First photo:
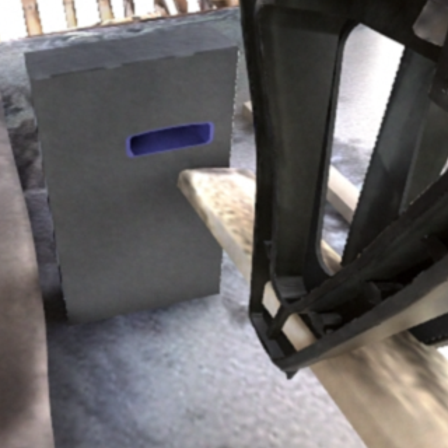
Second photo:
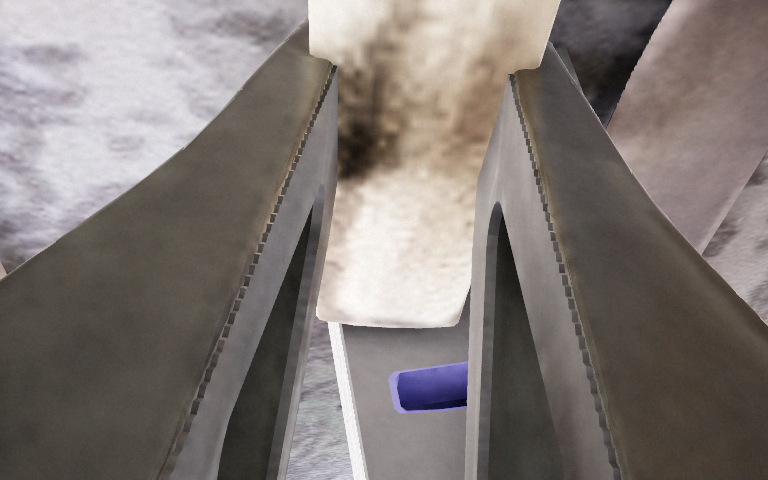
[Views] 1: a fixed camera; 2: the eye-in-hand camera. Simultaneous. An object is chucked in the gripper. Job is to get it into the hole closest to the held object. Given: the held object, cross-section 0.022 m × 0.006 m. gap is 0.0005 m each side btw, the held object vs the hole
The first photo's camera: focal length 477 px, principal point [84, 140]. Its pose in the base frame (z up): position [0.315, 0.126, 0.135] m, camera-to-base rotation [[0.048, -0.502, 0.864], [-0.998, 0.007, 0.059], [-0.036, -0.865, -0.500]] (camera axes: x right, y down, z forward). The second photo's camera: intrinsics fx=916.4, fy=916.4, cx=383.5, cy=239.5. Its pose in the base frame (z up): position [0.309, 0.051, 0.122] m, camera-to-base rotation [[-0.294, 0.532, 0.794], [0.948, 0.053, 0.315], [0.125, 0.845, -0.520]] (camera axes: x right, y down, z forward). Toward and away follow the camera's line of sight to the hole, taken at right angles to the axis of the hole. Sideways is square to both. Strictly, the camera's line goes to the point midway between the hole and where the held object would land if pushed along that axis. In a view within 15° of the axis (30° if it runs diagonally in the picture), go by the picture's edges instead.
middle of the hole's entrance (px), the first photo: [170, 138]
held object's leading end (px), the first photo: [214, 177]
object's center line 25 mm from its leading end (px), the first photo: [260, 230]
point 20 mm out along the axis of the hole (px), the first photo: [198, 179]
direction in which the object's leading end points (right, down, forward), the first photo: [-0.20, -0.43, 0.88]
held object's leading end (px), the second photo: [387, 309]
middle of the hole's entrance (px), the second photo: [470, 383]
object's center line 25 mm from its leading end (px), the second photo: [398, 231]
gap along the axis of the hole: 4.9 mm
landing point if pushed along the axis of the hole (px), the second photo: [385, 323]
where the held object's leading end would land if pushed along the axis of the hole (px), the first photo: [207, 168]
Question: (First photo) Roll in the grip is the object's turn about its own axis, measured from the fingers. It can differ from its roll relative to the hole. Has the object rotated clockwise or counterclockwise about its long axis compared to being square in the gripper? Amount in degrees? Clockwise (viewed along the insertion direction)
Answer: 3.4 deg counterclockwise
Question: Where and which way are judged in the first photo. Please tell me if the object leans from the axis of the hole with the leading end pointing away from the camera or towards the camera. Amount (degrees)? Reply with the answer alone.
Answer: 2.3 deg away
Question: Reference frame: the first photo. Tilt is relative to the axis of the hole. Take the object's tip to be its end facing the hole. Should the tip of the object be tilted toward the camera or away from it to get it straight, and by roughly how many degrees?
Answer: Toward the camera, 2.3°
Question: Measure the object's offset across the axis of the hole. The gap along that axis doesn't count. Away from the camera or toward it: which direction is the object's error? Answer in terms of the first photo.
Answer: Away from the camera.
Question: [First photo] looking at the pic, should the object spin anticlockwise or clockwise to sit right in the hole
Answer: anticlockwise
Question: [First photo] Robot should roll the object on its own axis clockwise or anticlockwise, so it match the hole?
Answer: anticlockwise
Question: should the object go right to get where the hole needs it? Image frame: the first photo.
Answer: no
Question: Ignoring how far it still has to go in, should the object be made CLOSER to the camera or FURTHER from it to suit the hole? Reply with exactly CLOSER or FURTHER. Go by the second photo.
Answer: CLOSER
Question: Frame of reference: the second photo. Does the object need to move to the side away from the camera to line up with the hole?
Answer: No
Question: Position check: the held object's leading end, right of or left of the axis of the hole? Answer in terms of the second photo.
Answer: left
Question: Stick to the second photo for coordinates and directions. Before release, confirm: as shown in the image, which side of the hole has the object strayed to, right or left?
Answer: Left
